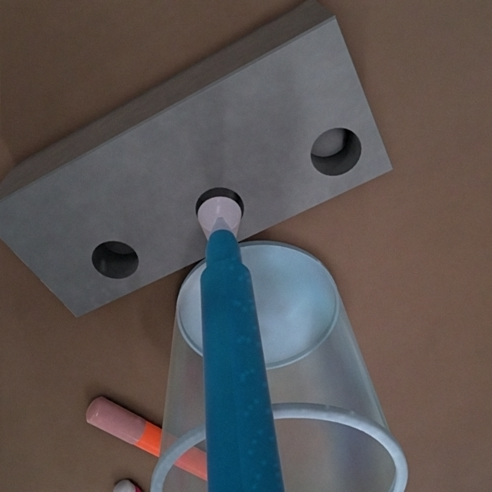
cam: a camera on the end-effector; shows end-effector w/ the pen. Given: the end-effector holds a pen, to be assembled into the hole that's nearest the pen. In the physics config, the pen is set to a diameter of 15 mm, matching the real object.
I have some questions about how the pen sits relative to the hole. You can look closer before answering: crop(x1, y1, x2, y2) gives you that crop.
crop(110, 150, 300, 340)
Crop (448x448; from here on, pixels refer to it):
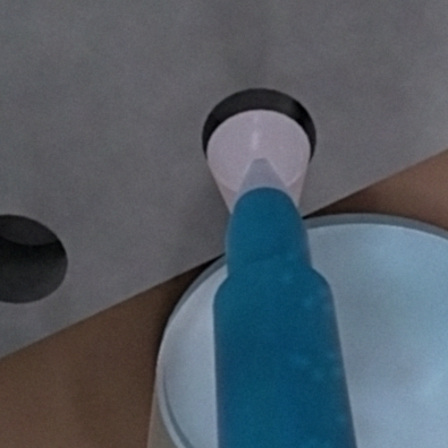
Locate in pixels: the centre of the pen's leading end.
(258, 146)
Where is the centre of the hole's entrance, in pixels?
(259, 139)
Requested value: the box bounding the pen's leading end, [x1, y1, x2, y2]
[210, 105, 305, 184]
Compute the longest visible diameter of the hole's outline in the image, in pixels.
115 px
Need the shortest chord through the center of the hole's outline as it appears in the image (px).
100 px
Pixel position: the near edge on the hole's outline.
(257, 87)
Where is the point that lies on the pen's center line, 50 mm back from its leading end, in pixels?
(282, 393)
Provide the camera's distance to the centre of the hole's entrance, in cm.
17.4 cm
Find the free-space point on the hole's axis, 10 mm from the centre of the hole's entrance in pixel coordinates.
(260, 173)
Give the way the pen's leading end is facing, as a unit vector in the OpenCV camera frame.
[-0.10, -0.62, 0.78]
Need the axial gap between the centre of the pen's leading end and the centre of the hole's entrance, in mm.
2 mm
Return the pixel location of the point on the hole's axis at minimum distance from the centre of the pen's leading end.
(259, 147)
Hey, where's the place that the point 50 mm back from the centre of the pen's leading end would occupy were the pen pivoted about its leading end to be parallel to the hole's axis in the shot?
(264, 365)
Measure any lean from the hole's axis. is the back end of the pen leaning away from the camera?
yes
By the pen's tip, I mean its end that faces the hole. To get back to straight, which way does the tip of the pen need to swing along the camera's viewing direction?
Away from the camera
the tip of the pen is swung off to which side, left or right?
left
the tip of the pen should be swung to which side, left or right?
right
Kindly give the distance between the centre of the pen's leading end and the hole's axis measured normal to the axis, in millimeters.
0 mm
